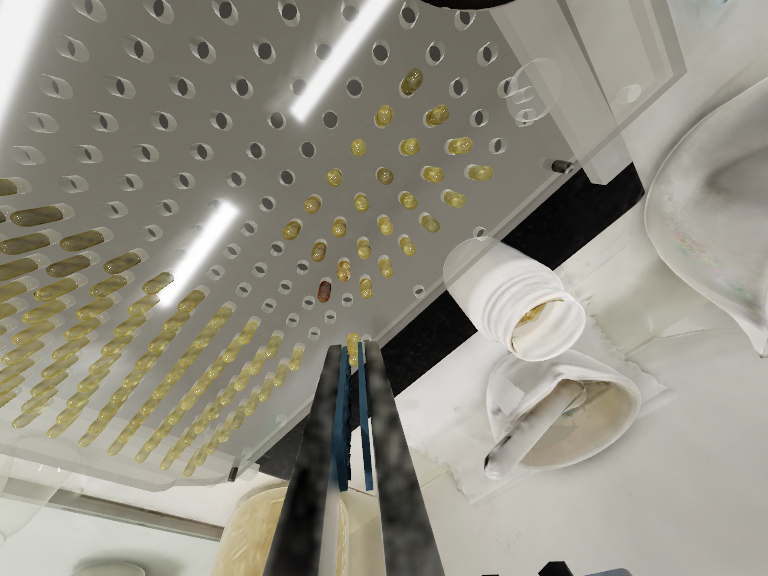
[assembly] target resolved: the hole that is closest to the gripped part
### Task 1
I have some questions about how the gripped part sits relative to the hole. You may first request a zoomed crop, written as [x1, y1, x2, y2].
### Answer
[300, 280, 410, 390]
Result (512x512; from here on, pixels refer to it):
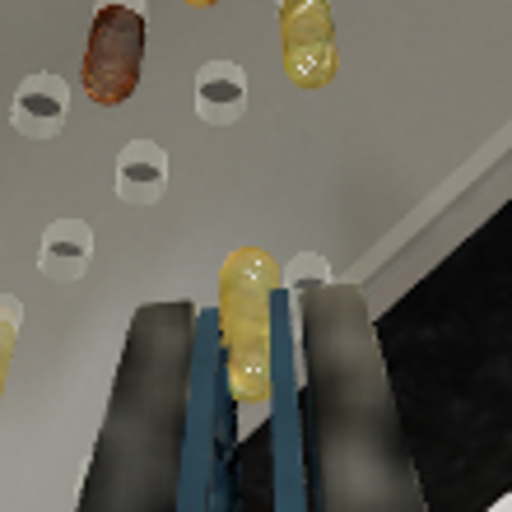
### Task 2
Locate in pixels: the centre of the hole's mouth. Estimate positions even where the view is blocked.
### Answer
(220,103)
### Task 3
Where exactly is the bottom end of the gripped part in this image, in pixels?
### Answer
(249,257)
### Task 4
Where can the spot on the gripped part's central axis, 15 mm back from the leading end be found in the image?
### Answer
(252,358)
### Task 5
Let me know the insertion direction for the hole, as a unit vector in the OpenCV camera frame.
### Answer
[-0.12, -0.45, 0.88]
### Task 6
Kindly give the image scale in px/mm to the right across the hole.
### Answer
8.3
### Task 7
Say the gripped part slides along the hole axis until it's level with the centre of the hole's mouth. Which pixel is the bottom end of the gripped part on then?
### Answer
(246,127)
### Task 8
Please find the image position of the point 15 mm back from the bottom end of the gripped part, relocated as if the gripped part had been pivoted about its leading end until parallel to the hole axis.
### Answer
(250,357)
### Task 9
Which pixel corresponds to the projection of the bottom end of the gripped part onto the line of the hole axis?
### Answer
(218,231)
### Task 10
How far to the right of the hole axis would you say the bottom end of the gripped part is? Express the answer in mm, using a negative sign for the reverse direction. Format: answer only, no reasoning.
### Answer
+3.2
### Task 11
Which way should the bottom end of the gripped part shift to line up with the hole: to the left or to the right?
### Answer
left
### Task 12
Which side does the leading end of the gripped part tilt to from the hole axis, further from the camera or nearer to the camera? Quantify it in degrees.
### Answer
nearer, 1°
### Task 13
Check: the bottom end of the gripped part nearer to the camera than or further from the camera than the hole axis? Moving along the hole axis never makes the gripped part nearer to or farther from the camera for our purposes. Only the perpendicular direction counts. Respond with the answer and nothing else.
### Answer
further
